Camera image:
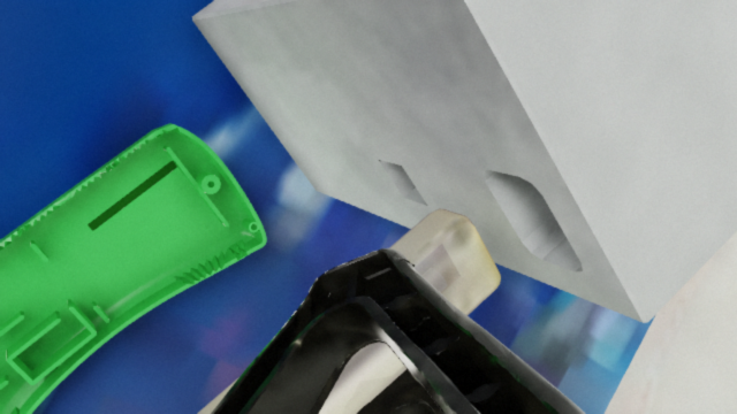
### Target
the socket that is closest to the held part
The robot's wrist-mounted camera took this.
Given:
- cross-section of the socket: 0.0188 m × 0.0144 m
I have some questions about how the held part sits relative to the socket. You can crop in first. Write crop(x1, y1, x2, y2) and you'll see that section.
crop(350, 110, 600, 360)
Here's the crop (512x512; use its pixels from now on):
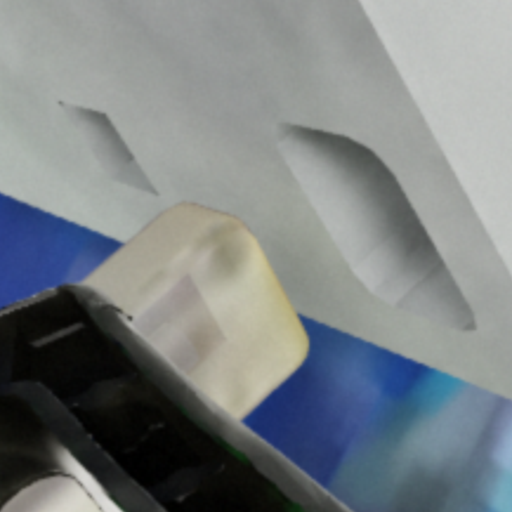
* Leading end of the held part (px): (252, 268)
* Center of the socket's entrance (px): (371, 226)
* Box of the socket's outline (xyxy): [258, 116, 490, 342]
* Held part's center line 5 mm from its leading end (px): (206, 309)
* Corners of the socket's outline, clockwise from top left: (258, 116), (375, 142), (490, 342), (368, 297)
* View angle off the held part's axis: 69°
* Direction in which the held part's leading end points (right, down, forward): [0.73, -0.61, 0.29]

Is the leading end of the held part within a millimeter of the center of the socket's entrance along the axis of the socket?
No
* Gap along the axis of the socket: 7.1 mm
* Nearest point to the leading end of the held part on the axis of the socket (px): (305, 288)
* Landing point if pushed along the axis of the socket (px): (316, 209)

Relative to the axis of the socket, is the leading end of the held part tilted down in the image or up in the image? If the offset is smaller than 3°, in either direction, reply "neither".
neither

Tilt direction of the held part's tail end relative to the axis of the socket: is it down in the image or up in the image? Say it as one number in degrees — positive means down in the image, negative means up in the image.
-1

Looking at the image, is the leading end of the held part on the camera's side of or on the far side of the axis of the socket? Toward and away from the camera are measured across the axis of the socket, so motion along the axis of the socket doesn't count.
Far side

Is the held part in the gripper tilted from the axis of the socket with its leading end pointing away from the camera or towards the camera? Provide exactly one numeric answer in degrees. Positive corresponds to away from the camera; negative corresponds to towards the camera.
3

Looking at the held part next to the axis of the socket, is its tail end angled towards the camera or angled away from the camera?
Towards

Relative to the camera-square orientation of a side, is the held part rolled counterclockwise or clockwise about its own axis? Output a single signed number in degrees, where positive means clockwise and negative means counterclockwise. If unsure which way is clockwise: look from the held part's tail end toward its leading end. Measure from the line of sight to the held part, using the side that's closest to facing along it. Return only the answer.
34

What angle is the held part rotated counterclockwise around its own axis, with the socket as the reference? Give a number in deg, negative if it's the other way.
-3

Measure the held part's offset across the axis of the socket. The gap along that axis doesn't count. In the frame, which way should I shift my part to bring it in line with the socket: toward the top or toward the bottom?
bottom

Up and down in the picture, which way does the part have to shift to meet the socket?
Down
